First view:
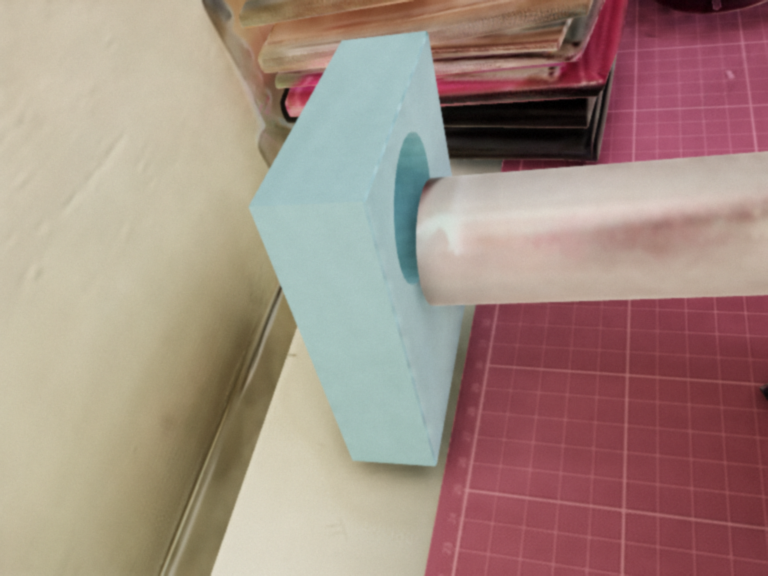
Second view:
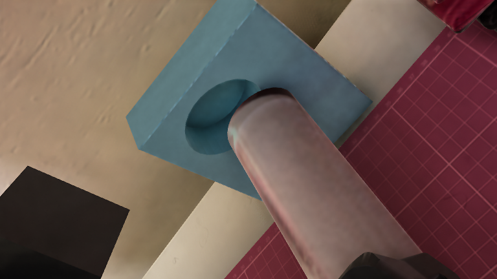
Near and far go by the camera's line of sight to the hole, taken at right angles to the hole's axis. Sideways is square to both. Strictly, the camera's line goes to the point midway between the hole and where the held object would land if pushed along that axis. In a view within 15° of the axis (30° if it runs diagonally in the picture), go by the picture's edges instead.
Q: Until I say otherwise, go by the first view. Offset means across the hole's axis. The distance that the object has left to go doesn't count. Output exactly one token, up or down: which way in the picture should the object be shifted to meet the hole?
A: up
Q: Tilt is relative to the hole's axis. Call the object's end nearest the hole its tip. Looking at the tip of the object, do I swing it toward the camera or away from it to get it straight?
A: Toward
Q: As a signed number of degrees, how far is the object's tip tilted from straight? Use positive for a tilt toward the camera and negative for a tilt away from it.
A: -2°
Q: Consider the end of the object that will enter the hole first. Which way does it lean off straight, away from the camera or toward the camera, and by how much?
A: Away from the camera, 2°
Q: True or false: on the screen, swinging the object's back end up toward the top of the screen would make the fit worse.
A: True
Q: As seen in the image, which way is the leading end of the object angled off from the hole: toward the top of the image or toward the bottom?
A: bottom
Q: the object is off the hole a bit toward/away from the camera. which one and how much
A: away, 20 mm
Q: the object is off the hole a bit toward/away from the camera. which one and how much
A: away, 20 mm
